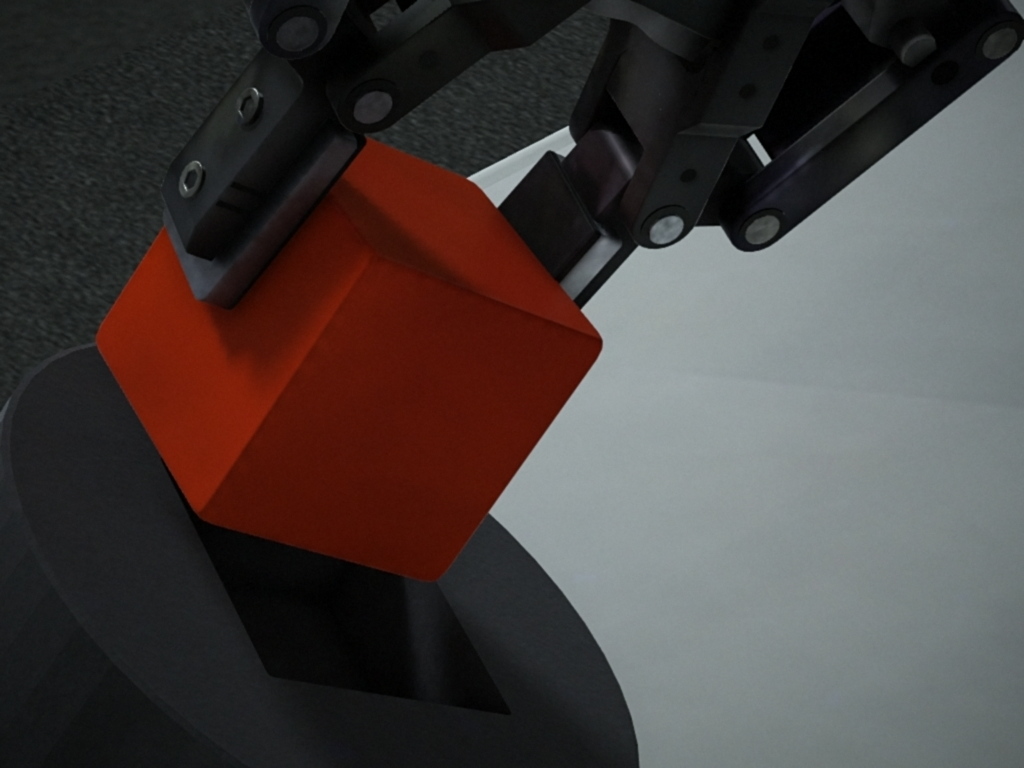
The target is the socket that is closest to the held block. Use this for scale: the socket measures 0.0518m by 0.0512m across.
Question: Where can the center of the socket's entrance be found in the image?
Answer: (336, 586)

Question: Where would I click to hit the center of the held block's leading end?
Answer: (263, 463)

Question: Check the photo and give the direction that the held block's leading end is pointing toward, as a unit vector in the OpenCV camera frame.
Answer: [-0.55, 0.78, 0.30]

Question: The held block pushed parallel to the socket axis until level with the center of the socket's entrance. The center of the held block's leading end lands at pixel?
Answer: (223, 519)

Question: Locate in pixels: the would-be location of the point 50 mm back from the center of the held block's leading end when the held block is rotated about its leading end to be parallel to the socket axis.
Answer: (431, 228)

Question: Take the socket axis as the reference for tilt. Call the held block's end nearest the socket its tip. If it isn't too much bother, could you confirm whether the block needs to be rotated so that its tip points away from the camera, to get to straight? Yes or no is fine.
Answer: Yes

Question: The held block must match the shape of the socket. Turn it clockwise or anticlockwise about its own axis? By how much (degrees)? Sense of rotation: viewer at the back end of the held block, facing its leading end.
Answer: Anticlockwise, 1 degree
